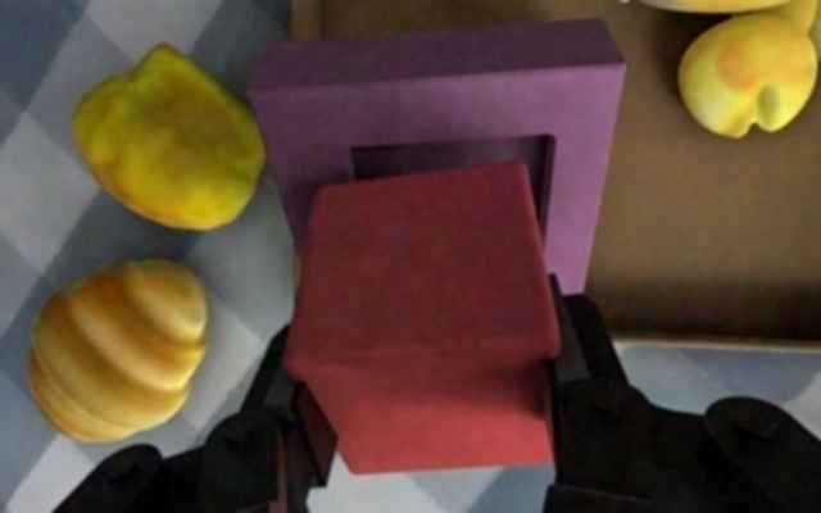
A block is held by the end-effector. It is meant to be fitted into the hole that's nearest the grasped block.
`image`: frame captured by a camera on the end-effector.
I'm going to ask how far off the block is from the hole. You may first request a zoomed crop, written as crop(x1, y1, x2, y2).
crop(240, 0, 750, 510)
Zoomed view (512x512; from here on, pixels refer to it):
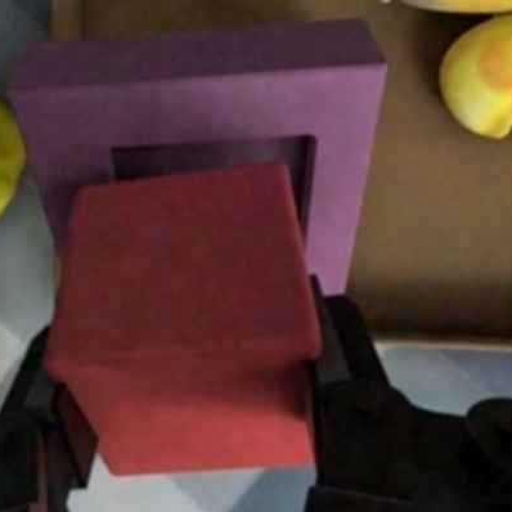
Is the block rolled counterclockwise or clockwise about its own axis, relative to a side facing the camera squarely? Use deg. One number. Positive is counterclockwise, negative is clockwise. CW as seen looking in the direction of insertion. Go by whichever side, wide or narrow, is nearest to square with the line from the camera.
+7
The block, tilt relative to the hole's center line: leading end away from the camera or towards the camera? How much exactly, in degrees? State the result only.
Towards, 2°
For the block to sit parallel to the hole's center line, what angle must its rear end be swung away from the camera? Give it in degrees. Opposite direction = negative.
-2
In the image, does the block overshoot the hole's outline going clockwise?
No.
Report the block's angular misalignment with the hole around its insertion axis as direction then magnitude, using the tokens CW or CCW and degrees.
CCW 5
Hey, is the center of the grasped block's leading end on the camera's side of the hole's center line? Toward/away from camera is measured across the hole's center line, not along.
No
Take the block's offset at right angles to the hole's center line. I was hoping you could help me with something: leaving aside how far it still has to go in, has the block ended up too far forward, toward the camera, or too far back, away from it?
back
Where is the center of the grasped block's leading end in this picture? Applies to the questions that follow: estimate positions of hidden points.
(192, 244)
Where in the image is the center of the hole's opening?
(212, 222)
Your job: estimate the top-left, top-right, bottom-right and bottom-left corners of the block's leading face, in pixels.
(74, 184), (284, 155), (290, 294), (123, 312)
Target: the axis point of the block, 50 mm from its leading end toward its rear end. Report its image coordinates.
(197, 420)
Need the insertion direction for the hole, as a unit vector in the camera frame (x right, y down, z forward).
[0.01, -0.71, 0.71]
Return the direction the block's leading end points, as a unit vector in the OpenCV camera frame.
[0.01, -0.73, 0.68]
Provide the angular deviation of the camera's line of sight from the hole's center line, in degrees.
42°
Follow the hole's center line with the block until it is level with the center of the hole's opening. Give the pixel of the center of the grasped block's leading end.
(192, 229)
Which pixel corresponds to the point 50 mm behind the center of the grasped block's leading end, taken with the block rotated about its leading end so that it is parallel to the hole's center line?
(196, 416)
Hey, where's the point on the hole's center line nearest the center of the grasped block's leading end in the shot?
(213, 237)
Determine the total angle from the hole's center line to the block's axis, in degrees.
2°
